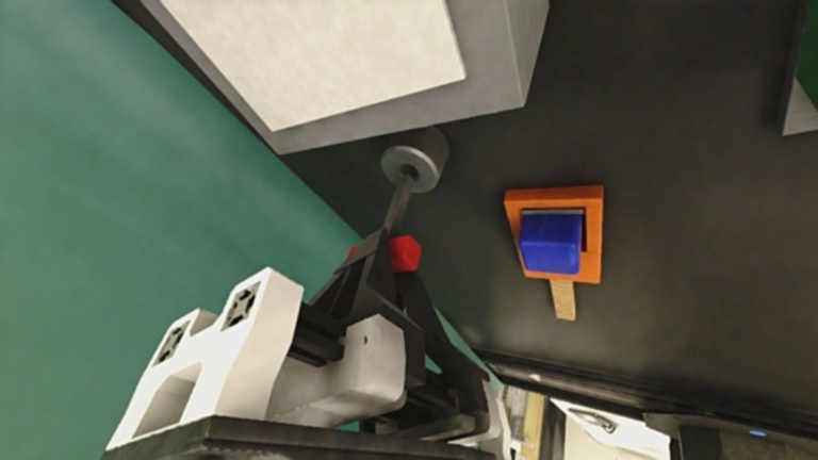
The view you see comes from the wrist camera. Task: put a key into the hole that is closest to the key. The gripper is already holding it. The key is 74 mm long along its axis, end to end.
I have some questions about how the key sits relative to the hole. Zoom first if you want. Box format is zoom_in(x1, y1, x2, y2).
zoom_in(350, 130, 460, 240)
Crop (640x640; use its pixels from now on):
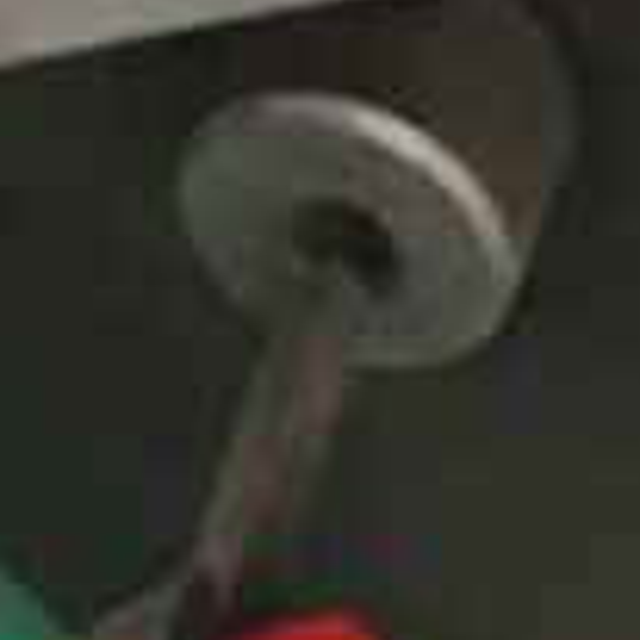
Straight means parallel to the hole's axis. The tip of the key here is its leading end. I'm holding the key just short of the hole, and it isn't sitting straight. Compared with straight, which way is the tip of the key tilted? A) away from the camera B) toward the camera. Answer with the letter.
A
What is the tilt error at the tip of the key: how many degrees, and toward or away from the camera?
5° away from the camera
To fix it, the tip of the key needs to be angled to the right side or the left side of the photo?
It needs to be angled to the right side.
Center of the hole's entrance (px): (335, 251)
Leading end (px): (333, 284)
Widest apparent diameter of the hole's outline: 135 px
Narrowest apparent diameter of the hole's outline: 88 px
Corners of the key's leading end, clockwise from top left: (288, 270), (342, 251), (377, 298), (324, 315)
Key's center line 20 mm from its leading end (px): (293, 405)
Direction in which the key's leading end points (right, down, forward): [0.22, -0.79, 0.57]
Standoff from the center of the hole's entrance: 4.6 mm
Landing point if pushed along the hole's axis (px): (346, 258)
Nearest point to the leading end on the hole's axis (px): (322, 277)
